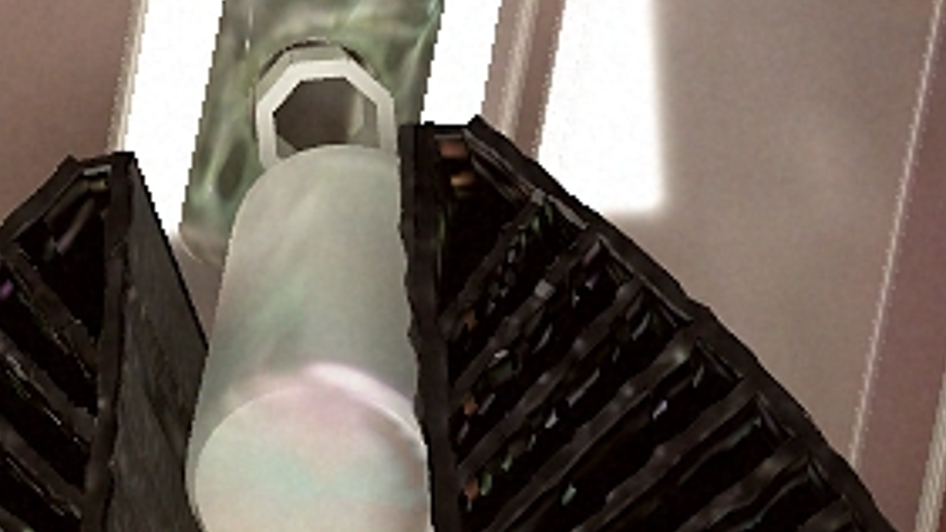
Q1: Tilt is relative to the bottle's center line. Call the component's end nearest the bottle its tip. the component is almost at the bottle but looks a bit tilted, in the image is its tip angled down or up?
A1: its tip is angled up.
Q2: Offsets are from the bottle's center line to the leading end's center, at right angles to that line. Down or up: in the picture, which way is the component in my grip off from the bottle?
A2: down
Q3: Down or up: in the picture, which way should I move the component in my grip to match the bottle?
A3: up
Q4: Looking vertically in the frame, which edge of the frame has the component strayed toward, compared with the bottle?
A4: The bottom edge
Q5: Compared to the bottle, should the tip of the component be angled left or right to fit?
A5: Left.
